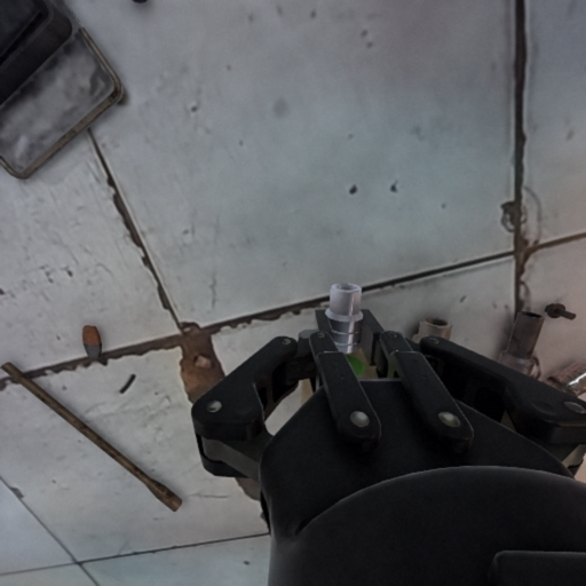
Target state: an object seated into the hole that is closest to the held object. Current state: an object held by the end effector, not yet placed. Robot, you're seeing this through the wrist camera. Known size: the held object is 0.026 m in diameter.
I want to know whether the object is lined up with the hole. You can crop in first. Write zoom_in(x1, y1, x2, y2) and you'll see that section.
zoom_in(260, 250, 410, 400)
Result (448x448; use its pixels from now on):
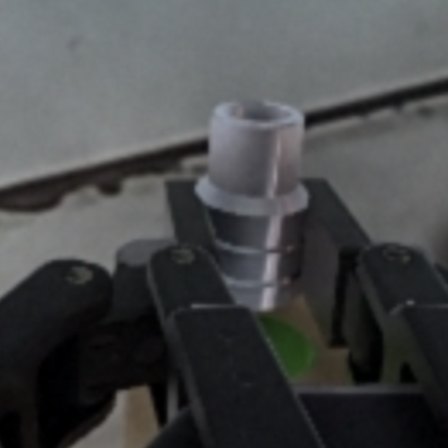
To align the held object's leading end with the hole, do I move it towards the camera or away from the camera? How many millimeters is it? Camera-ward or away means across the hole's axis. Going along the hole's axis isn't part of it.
away, 4.2 mm
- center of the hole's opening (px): (256, 345)
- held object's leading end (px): (245, 282)
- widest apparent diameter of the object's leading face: 112 px
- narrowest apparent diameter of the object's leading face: 55 px
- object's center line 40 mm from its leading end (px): (256, 121)
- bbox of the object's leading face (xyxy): [190, 256, 301, 312]
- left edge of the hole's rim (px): (202, 337)
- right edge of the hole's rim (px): (312, 353)
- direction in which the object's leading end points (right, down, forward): [0.00, 0.95, 0.31]
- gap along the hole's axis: 19.4 mm
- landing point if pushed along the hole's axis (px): (239, 352)
